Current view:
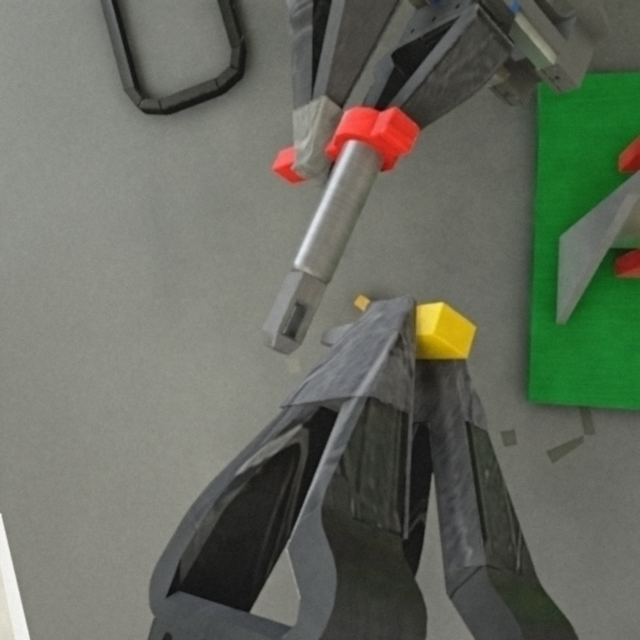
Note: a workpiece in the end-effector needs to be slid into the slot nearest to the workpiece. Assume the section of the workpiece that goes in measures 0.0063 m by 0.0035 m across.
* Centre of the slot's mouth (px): (297, 320)
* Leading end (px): (325, 338)
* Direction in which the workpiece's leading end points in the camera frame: [-0.57, 0.06, 0.82]
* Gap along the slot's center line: 3 mm
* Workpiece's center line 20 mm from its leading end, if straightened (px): (367, 346)
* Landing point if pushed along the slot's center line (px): (319, 337)
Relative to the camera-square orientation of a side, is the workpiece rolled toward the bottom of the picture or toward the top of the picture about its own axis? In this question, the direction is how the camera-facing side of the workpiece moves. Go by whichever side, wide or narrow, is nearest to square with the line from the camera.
Up
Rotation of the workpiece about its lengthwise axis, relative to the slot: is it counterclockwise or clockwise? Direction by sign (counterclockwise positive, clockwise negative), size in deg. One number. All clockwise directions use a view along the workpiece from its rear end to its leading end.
-2
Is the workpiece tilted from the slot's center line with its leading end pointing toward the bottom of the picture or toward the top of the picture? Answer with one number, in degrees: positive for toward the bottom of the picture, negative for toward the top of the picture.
8
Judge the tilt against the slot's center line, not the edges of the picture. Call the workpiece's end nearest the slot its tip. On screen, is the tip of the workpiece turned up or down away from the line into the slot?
down
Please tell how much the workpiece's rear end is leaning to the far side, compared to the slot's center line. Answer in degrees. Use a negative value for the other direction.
3
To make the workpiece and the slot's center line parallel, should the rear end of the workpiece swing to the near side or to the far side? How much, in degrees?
3 degrees to the near side
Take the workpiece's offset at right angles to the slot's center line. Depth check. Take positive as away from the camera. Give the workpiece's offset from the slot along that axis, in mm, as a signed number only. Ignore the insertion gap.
+8
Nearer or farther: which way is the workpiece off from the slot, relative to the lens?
Farther
